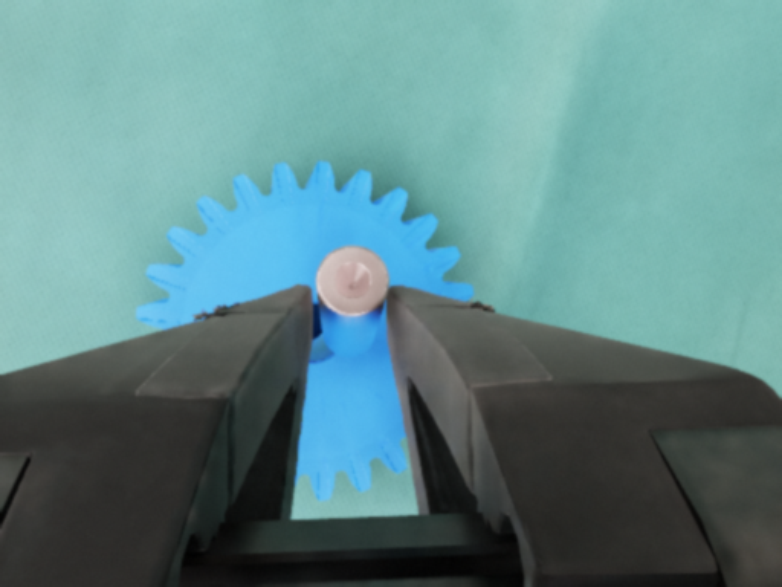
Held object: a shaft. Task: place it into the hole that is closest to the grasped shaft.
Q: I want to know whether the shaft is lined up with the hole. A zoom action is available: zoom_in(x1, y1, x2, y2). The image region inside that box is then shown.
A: zoom_in(240, 220, 450, 430)
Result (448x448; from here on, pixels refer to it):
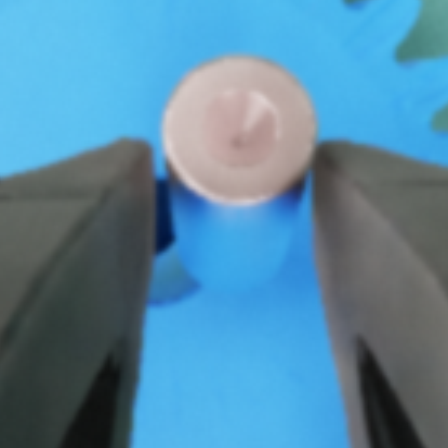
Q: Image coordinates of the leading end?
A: [231, 237]
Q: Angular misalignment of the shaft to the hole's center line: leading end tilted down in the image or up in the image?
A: Down
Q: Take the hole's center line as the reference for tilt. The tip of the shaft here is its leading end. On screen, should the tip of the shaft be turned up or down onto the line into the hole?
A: up
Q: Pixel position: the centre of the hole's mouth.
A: [156, 240]
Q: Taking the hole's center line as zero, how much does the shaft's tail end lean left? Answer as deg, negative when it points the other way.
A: 5
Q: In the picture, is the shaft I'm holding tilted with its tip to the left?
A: No
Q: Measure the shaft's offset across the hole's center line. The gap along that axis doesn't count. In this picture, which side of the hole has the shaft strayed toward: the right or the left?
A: It has strayed toward the right.
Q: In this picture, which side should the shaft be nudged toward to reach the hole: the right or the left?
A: It should be nudged toward the left.
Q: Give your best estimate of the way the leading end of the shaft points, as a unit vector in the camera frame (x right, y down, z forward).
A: [-0.07, 0.22, 0.97]
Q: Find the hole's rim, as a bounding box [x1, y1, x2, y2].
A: [94, 179, 217, 302]
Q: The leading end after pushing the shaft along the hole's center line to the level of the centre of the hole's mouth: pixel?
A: [224, 231]
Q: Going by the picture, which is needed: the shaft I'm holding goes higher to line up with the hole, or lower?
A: lower
